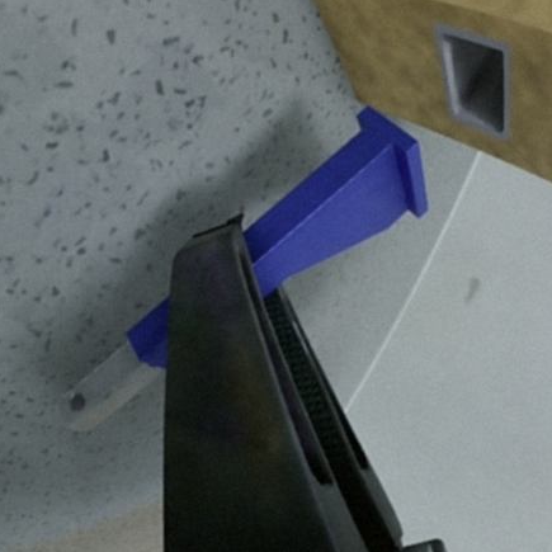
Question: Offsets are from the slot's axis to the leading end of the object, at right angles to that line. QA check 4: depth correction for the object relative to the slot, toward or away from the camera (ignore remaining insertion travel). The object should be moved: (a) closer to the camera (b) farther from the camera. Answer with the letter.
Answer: a
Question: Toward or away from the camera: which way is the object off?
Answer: Away from the camera
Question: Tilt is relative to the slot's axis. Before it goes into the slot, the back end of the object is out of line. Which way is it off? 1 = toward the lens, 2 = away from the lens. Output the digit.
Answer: 2
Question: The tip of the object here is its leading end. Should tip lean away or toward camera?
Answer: away
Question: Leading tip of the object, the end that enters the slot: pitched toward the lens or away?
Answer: Toward the lens
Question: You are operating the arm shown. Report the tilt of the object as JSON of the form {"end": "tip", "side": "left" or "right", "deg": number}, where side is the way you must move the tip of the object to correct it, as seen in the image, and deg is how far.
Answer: {"end": "tip", "side": "left", "deg": 13}
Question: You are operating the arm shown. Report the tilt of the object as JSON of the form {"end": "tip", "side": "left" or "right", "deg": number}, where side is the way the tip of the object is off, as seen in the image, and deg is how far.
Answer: {"end": "tip", "side": "right", "deg": 13}
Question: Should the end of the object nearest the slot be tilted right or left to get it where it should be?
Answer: left
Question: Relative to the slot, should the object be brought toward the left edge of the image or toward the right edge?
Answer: It should be brought toward the right edge.
